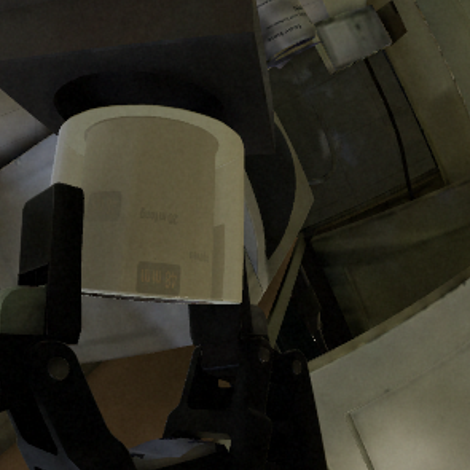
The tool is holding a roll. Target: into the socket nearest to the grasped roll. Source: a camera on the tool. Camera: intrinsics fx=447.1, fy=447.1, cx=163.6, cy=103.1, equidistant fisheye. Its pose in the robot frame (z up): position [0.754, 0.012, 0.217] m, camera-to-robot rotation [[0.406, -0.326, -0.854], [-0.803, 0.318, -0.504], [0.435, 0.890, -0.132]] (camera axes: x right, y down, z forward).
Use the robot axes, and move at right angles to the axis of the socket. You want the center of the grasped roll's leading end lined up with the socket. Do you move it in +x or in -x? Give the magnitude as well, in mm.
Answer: -x, 9 mm
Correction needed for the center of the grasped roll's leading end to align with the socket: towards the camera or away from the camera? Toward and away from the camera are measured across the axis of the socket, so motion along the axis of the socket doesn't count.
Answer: Away
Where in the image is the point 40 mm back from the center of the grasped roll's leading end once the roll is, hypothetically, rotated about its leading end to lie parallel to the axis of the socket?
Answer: [140, 272]
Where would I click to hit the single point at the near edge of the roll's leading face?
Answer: [156, 103]
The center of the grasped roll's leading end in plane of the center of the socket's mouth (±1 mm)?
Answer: No
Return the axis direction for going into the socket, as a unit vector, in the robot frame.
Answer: [-0.06, -0.56, -0.82]
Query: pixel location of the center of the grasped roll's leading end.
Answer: [151, 144]
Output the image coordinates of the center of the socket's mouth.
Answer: [139, 114]
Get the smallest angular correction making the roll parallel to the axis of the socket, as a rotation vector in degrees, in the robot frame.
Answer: [0, 0, 0]
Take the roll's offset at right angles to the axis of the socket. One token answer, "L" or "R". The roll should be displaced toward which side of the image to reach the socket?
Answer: L
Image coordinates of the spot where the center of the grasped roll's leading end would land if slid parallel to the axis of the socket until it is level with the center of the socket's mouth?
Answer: [154, 106]
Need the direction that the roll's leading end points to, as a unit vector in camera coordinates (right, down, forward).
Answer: [0.06, -0.89, 0.45]
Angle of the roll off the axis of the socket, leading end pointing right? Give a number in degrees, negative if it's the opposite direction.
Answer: -0.2
